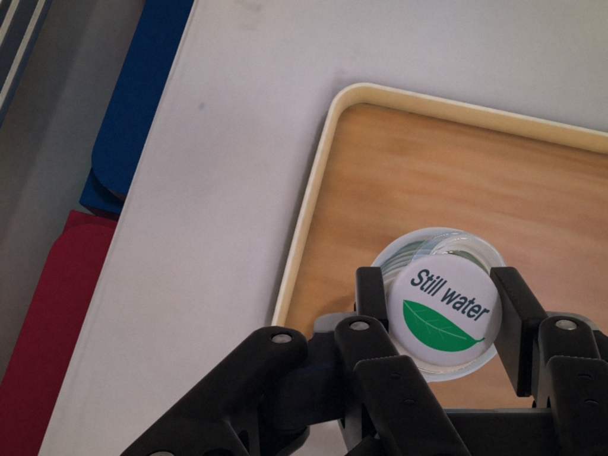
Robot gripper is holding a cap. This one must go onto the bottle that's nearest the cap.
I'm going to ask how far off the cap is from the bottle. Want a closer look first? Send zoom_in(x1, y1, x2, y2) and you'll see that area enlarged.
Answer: zoom_in(300, 166, 590, 456)
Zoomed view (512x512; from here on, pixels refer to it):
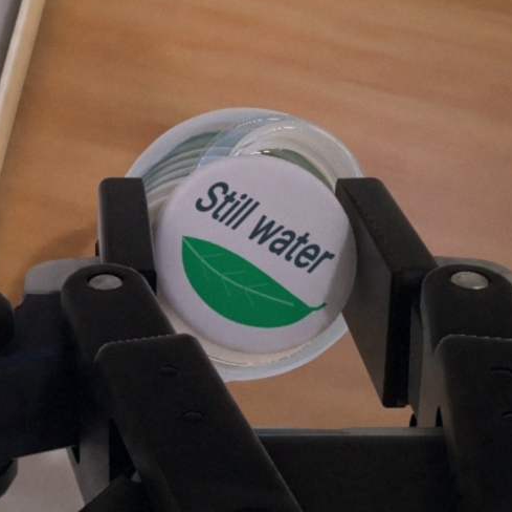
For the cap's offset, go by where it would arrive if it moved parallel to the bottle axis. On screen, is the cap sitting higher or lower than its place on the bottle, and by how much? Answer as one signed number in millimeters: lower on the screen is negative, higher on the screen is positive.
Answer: -14.4 mm
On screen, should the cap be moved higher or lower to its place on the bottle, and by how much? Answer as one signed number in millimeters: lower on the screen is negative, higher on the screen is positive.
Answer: +14.4 mm
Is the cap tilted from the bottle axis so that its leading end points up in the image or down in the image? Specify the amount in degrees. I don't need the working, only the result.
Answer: Down, 3°
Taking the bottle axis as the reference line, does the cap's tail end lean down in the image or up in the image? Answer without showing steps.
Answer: Up
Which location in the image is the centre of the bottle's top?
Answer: [292, 190]
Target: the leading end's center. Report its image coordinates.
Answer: [242, 266]
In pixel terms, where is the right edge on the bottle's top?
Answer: [365, 189]
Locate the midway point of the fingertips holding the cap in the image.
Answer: [237, 234]
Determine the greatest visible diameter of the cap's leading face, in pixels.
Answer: 200 px
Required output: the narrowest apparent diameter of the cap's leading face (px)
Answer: 190 px
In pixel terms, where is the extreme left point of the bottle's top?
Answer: [219, 190]
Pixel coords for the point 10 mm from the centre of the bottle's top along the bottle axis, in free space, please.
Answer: [302, 180]
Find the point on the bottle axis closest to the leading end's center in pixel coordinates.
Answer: [301, 180]
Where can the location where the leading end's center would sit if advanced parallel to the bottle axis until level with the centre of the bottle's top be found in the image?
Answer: [235, 272]
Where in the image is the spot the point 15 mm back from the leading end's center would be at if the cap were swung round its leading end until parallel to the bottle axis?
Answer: [254, 255]
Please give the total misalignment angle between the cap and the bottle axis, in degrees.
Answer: 3°
